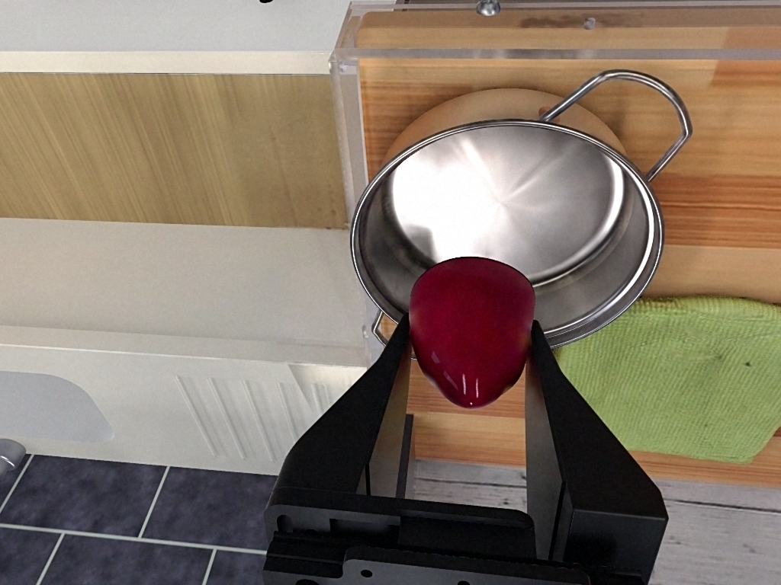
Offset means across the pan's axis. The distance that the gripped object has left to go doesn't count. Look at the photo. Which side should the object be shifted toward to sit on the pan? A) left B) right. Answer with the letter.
B

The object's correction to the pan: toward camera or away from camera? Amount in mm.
Toward camera, 18.0 mm.

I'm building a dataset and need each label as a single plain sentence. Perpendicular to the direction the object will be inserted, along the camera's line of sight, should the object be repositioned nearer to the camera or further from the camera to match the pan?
It should be repositioned nearer to the camera.

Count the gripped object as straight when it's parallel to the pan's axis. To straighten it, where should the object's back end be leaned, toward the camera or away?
It should be leaned away from the camera.
